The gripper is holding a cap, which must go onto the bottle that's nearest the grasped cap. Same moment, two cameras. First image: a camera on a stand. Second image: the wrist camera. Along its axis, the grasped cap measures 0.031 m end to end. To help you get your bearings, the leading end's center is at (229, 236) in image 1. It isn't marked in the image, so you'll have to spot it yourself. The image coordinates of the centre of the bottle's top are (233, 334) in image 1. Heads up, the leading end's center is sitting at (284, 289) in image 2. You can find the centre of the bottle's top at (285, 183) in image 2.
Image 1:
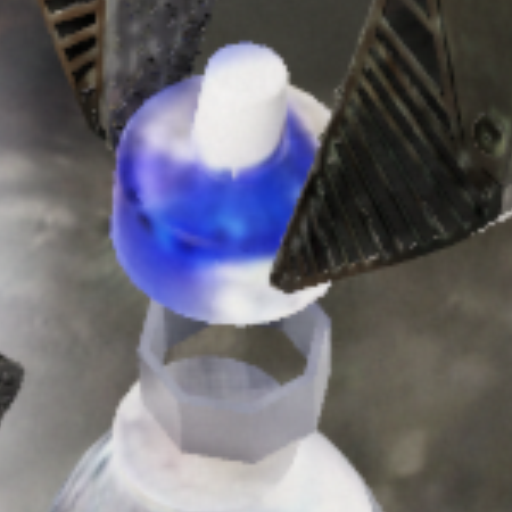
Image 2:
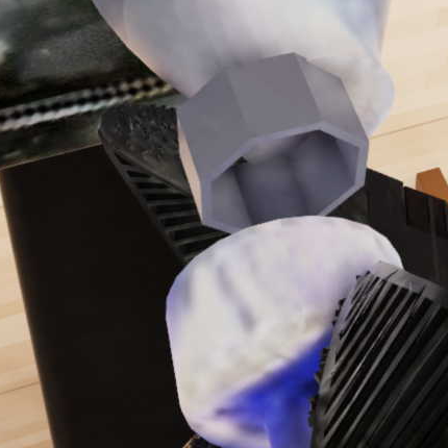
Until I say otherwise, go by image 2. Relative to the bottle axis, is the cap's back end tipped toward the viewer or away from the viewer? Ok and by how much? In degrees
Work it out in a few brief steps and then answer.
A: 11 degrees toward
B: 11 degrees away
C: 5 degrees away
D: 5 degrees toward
If it were straight, the cap would be seen about 61° from end-on
It's seen about 56° from end-on
Its back end leans 61 - 56 = 5° toward the viewer, so its leading end points away from the viewer
So: D
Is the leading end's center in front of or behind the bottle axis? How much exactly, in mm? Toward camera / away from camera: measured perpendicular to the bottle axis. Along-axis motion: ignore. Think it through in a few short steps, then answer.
Image 2: leading end at (284, 289), bottle at (285, 183)
Image 1: leading end at (229, 236), bottle at (233, 334)
Let g be the gap along the axis, d the offset away from image 2's camera, and s the offset to the right in image 2
s ≈ -5.0 mm
In image 2 it looks 12.3 mm out along the axis: 0.83 g + 0.55 d + 0.01 s = 12.3
In image 1 it looks 0.0 mm across the axis (right is positive): -1.0 d - 0.02 s = 0.0
Solving: g = 14.8 mm, d = 0.1 mm
So: 0.1 mm behind
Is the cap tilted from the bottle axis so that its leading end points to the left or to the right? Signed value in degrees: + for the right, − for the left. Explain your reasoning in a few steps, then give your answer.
Leading end at (284, 289)
10 mm back along its center line: (300, 357)
If it were straight, that would be at (309, 358)
The difference has a component of 7.3 px to the left
At about 8.36 px/mm, that's 7.3 / 8.36 = 0.9 mm
Its back end leans asin(0.9 / 10) = 5° that way, so its leading end points to the right
So: 5
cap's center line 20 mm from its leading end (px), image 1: (240, 130)
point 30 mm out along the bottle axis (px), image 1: (227, 197)
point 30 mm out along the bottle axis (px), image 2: (362, 381)
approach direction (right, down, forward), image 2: [-0.32, -0.76, 0.56]
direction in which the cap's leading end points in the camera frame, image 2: [-0.22, -0.74, 0.64]
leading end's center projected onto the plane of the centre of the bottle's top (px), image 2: (250, 197)
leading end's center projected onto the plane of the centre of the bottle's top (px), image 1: (232, 302)
